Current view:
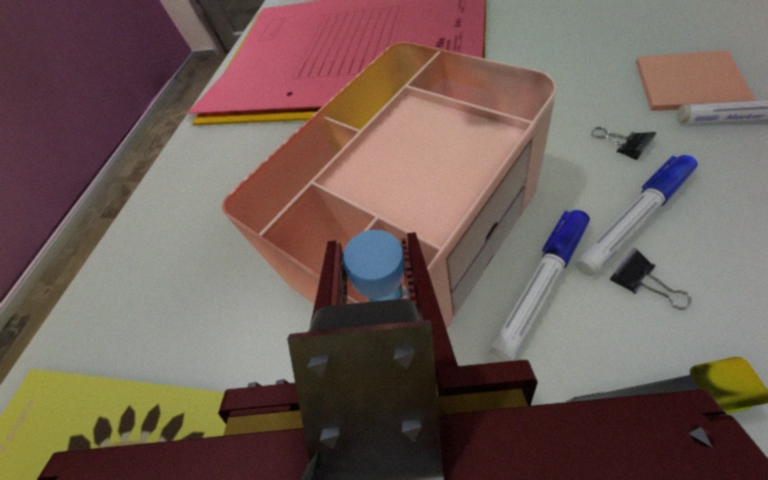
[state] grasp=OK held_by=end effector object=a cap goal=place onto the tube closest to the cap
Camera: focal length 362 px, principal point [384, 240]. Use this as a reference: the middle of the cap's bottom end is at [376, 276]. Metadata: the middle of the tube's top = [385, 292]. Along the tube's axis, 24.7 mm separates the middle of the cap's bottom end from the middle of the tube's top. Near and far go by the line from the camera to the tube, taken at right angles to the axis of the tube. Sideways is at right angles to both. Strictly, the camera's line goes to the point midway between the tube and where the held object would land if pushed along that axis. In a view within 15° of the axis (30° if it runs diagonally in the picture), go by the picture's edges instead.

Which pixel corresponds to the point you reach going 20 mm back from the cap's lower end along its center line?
[373, 254]

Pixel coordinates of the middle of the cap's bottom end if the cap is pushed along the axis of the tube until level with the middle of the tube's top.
[385, 296]

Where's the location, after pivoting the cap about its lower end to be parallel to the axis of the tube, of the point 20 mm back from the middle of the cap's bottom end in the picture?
[367, 255]

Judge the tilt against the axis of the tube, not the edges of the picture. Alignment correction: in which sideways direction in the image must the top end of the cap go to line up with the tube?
Left

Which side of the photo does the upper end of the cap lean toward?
The right.

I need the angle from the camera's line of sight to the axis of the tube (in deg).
27°

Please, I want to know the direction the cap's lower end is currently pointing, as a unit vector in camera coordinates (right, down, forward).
[0.06, 0.57, 0.82]

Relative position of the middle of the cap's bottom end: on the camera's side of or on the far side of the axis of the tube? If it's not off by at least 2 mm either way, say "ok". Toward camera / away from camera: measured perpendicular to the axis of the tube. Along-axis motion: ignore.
camera's side

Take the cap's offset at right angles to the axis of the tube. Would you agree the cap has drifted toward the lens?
Yes

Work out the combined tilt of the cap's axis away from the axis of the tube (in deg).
7°
